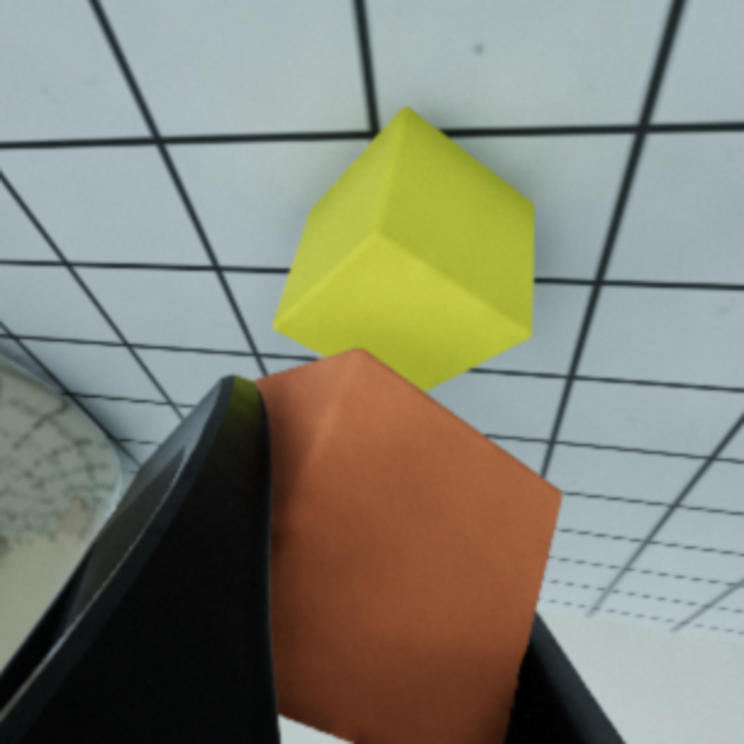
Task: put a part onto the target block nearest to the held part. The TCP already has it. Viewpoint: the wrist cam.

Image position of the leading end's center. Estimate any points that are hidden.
(385, 431)

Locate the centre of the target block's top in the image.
(393, 334)

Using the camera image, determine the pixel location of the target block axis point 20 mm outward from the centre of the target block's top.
(375, 433)

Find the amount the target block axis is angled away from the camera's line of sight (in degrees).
54

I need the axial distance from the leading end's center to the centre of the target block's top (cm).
2.61

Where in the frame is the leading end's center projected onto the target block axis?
(369, 468)

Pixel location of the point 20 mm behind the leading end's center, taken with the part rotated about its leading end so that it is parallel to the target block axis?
(359, 582)

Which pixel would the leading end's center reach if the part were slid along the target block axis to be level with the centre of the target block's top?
(409, 288)

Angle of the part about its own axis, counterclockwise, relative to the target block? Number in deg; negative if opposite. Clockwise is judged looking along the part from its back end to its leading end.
-4

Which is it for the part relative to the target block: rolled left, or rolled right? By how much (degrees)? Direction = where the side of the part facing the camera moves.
4 degrees right

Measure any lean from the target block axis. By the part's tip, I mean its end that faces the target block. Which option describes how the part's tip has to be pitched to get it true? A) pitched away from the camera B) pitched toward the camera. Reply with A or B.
A

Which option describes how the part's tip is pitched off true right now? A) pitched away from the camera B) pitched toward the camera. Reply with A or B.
B

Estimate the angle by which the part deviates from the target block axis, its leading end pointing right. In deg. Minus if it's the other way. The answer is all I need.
11

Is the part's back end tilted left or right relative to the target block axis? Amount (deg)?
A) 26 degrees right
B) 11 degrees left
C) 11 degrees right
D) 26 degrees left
B

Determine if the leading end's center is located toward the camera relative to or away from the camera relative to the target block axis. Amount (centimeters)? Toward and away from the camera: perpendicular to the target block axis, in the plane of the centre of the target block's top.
1.30 cm toward

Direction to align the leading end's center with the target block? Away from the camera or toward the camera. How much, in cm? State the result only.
1.30 cm away
